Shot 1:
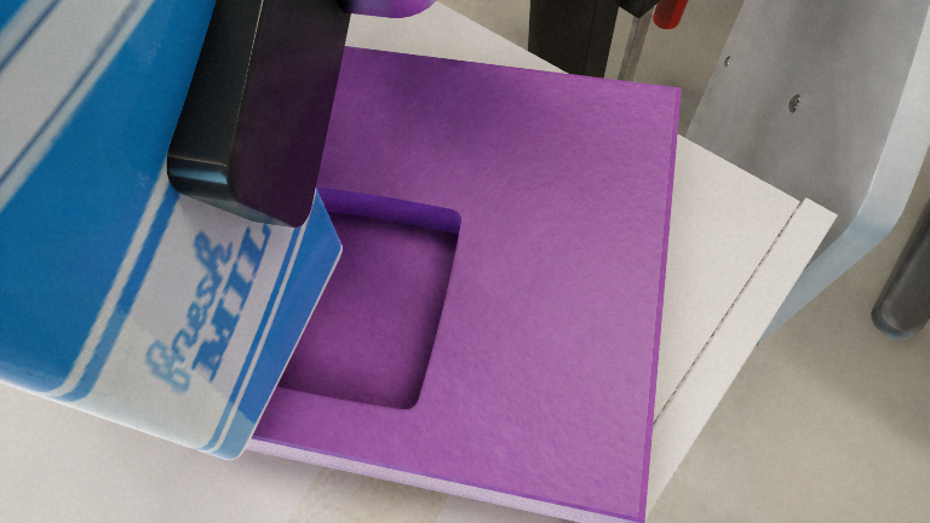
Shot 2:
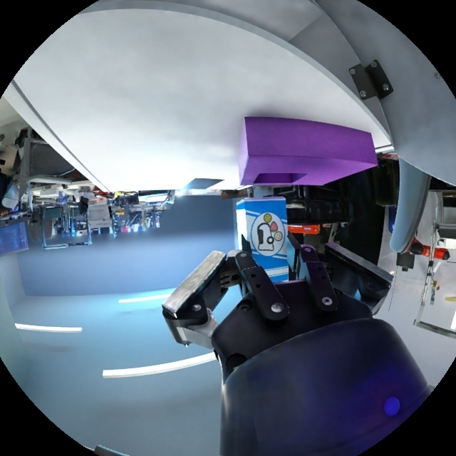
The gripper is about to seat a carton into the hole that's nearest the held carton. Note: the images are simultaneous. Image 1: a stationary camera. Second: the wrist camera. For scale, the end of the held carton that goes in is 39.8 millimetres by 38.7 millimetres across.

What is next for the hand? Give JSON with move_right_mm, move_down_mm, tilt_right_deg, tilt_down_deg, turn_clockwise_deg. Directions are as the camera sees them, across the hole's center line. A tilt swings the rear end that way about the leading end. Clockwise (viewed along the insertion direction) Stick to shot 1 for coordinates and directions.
{"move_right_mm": 19.2, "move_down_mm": -11.3, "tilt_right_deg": -1, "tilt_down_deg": -1, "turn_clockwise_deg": -8}
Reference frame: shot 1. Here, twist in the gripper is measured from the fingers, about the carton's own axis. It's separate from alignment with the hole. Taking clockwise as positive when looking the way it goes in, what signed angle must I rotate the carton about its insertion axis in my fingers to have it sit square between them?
-9°
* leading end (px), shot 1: (197, 312)
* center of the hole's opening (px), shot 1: (339, 286)
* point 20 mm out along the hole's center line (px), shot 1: (313, 239)
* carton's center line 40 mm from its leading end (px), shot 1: (48, 186)
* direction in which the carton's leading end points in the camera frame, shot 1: [0.03, 0.42, 0.91]
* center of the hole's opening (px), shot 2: (278, 178)
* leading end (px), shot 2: (259, 199)
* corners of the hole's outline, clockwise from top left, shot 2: (259, 173), (309, 173), (292, 183), (252, 183)
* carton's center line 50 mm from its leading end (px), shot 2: (262, 251)
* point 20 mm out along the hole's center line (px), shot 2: (280, 200)
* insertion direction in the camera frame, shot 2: [-0.05, -1.00, -0.05]
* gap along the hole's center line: 17 mm
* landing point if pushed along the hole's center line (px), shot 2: (258, 182)
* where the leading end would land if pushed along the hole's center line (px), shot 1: (234, 343)
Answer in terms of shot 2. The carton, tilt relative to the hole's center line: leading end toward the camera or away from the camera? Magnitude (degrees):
toward, 1°
